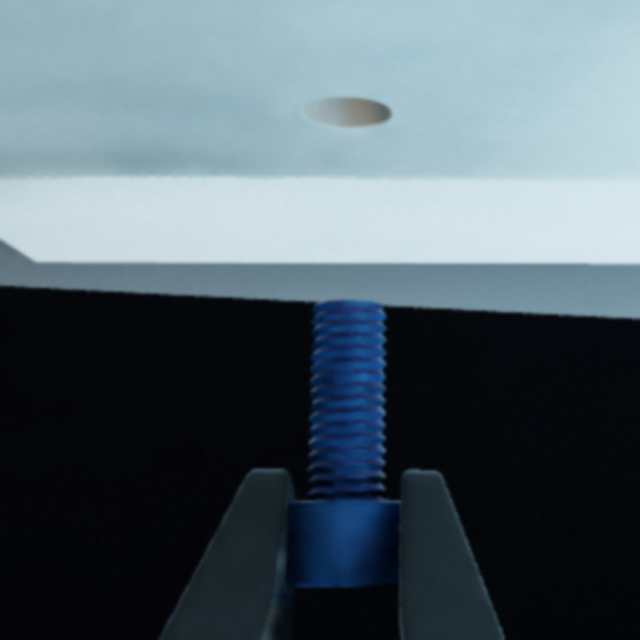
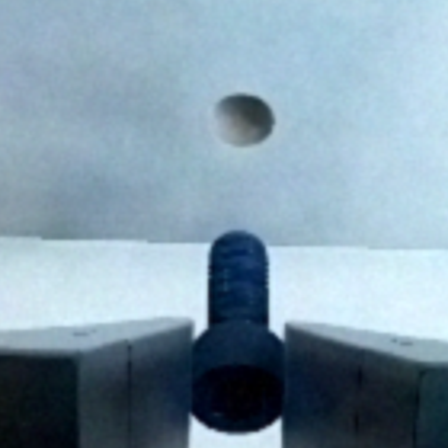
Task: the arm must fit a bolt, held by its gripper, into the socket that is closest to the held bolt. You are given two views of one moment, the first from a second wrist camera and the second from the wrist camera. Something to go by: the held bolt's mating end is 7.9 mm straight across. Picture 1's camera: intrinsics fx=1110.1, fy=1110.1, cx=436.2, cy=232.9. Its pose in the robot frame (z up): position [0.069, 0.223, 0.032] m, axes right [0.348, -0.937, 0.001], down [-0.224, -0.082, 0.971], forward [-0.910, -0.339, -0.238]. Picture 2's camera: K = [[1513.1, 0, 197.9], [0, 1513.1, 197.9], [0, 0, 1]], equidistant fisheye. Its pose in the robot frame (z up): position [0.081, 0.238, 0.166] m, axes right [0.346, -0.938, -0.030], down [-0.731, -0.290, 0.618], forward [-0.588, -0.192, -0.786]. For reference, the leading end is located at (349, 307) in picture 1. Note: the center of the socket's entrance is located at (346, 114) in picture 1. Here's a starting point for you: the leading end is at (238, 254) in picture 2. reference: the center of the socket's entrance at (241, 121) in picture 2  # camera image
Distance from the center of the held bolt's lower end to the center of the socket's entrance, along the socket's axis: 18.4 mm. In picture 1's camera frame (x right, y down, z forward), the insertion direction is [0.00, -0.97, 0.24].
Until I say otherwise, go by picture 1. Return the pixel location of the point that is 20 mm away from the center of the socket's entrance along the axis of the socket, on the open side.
(342, 308)

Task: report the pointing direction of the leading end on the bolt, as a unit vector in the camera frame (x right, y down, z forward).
[-0.01, -0.97, 0.25]

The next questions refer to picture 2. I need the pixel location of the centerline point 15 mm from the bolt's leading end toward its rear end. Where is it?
(237, 329)

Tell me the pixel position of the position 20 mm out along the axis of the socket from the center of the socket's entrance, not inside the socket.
(240, 210)

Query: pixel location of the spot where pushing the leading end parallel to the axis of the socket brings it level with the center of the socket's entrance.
(239, 171)

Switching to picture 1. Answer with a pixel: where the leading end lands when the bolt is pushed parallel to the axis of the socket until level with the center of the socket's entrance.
(352, 141)

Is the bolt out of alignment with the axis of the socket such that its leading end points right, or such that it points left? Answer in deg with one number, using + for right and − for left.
0

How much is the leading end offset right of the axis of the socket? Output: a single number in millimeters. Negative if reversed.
0.6

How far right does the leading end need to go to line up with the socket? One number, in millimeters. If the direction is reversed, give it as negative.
-0.6

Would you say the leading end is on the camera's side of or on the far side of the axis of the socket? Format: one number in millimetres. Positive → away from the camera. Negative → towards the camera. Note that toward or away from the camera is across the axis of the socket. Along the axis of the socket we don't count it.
8.8

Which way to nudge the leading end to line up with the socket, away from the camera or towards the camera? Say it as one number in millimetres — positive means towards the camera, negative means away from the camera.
8.8
